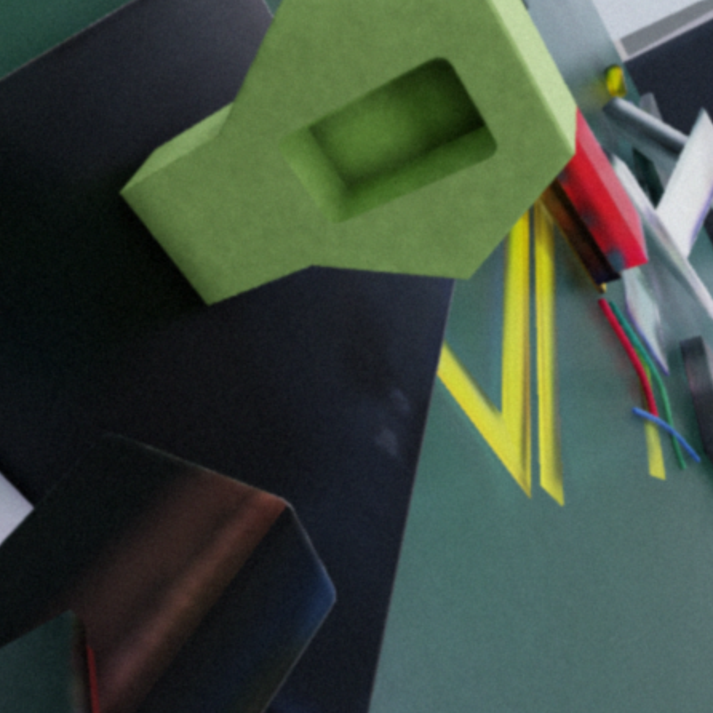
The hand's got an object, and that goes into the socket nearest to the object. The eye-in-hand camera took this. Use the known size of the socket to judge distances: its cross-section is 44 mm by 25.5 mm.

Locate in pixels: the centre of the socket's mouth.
[383, 147]
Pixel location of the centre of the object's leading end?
[218, 504]
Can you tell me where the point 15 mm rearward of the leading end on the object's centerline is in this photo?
[159, 579]
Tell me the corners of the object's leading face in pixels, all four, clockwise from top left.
[106, 424], [294, 496], [345, 594], [162, 510]
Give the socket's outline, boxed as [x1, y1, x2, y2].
[273, 51, 502, 226]
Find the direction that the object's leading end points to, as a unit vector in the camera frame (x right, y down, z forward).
[0.60, -0.63, 0.50]
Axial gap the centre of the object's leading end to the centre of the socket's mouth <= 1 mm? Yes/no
no
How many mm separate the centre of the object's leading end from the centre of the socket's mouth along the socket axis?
89.2 mm
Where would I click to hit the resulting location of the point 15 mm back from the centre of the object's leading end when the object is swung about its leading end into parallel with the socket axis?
[185, 583]
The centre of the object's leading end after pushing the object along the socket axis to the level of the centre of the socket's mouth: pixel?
[339, 215]
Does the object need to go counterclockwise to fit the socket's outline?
Yes
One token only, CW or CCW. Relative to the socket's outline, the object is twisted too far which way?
CW
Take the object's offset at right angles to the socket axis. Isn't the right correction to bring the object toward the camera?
Yes
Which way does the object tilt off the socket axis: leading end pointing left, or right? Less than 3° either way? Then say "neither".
right
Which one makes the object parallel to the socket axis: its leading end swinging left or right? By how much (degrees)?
15° left
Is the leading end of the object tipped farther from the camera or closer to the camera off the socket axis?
closer
